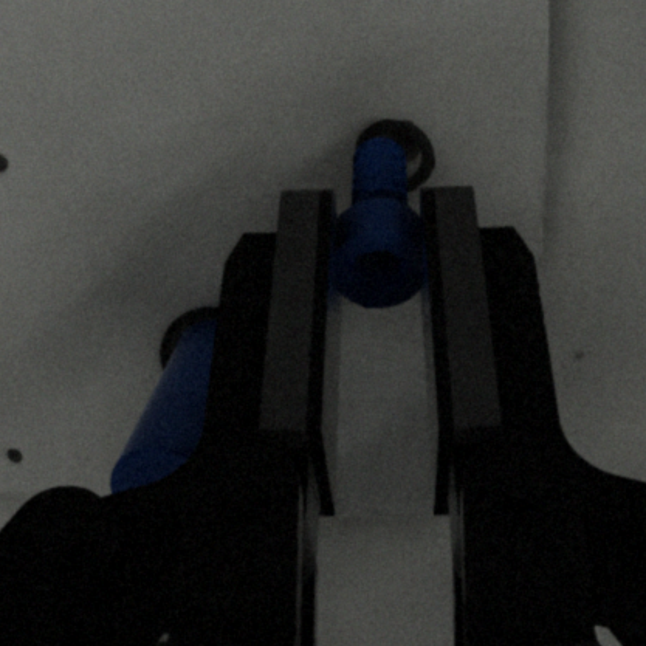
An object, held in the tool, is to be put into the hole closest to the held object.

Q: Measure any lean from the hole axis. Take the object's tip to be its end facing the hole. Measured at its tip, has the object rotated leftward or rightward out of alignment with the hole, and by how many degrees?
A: Leftward, 6°
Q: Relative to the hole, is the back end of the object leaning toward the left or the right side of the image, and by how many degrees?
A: Toward the right side, 6 degrees
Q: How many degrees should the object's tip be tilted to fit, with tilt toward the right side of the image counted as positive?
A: 6°
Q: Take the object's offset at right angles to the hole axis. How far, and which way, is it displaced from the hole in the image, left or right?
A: 2.2 mm left
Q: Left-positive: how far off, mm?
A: 2.2 mm
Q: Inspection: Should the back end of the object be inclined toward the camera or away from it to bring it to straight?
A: The back end should be inclined 14° toward the camera.
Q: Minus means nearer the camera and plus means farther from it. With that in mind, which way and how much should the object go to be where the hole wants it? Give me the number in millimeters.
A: +1.8 mm
